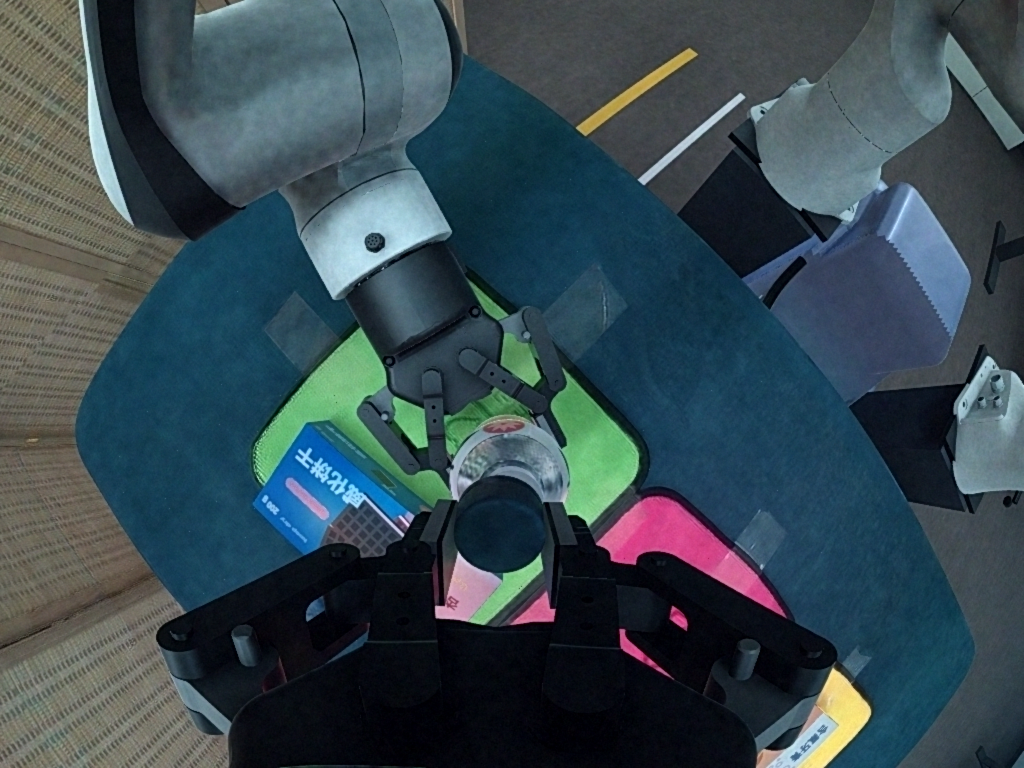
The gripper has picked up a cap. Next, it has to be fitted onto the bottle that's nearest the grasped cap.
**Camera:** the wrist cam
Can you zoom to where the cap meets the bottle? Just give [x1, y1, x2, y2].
[410, 430, 570, 590]
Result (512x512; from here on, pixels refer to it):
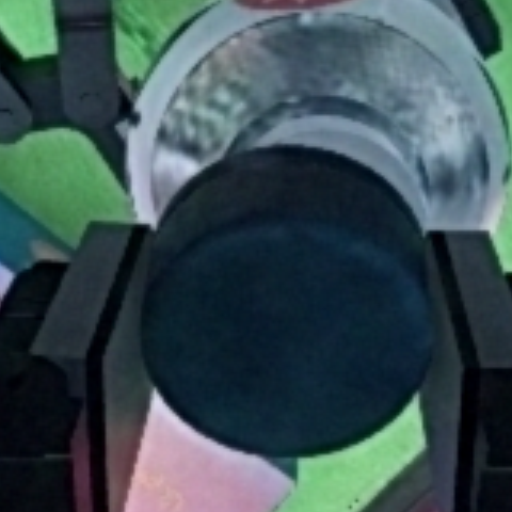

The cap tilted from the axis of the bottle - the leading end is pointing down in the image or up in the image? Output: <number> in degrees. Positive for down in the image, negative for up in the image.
-18

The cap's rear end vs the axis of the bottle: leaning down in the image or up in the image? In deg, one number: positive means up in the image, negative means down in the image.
-18

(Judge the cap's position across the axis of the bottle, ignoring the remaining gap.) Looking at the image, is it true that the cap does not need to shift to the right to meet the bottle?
No

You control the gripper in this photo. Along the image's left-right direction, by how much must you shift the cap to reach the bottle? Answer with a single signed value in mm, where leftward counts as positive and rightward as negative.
-4.5 mm
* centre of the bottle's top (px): [324, 230]
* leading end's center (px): [288, 266]
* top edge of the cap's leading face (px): [287, 141]
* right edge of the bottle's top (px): [427, 229]
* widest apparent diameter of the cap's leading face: 278 px
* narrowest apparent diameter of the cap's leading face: 237 px
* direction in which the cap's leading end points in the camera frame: [-0.01, -0.24, 0.97]
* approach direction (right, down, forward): [-0.02, 0.07, 1.00]
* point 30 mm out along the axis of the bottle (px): [329, 283]
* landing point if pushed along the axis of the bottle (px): [290, 225]
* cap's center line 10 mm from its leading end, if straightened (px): [288, 286]
